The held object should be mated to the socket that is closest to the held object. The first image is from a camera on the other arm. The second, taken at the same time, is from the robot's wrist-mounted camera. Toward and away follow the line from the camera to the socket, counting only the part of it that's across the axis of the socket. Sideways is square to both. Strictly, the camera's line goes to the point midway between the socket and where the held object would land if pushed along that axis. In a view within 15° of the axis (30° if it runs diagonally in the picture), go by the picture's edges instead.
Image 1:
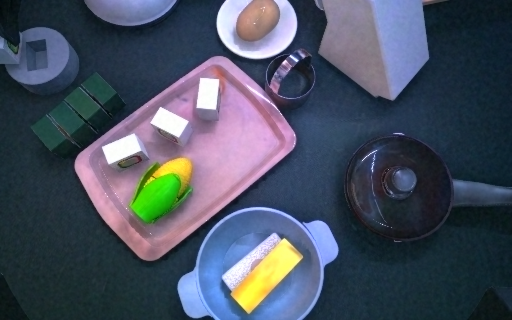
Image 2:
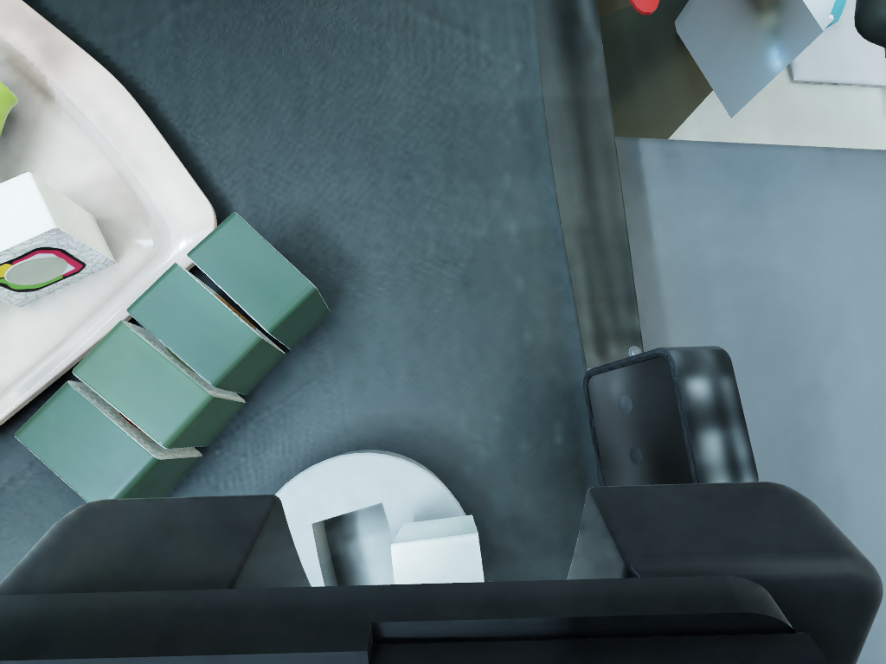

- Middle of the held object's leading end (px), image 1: (11, 49)
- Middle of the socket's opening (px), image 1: (36, 55)
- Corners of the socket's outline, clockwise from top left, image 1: (25, 42), (45, 38), (48, 67), (27, 71)
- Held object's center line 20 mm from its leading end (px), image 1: (2, 40)
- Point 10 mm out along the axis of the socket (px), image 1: (32, 50)
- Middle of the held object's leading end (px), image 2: (445, 582)
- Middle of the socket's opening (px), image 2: (362, 574)
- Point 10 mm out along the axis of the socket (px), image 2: (359, 583)
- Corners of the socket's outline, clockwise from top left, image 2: (310, 524), (383, 502), (414, 625), (339, 651)
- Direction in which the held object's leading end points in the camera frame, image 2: [0.01, 0.21, 0.98]
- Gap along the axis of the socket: 7 mm
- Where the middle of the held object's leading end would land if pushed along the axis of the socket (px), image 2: (443, 575)
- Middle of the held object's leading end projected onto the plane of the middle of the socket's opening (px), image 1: (15, 52)

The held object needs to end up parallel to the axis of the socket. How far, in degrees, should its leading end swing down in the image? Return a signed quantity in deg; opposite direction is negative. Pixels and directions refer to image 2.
-2

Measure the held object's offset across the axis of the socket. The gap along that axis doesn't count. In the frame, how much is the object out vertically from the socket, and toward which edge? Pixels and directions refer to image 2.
1 mm, toward the bottom edge

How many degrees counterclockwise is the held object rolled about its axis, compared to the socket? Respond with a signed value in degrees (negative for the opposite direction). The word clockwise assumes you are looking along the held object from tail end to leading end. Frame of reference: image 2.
-9

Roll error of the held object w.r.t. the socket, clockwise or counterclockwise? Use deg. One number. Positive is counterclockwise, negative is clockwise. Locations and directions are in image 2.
-9

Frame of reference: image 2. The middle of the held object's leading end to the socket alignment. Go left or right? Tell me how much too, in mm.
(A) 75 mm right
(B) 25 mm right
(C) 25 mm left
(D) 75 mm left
C

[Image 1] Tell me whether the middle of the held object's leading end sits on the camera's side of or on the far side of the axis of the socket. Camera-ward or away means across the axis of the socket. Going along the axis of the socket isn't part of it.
Far side
